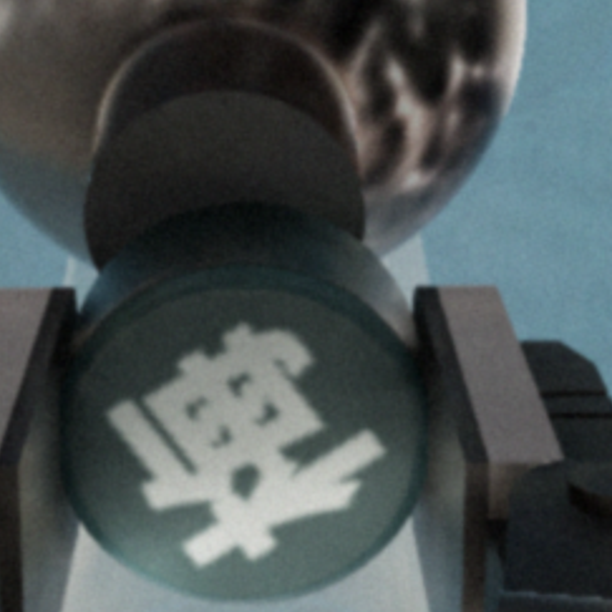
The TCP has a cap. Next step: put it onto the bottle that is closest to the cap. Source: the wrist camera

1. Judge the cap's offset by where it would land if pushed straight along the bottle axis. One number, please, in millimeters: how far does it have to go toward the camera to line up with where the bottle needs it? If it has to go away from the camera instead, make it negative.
+11 mm
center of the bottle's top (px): [225, 220]
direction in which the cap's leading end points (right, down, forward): [-0.01, -0.29, 0.96]
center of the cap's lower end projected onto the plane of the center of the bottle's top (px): [245, 338]
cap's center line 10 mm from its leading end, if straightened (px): [245, 428]
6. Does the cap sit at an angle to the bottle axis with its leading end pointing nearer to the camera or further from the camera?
further
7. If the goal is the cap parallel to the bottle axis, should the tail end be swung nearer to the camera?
no
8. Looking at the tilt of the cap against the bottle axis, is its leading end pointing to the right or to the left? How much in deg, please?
1° right
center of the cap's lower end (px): [245, 363]
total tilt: 5°
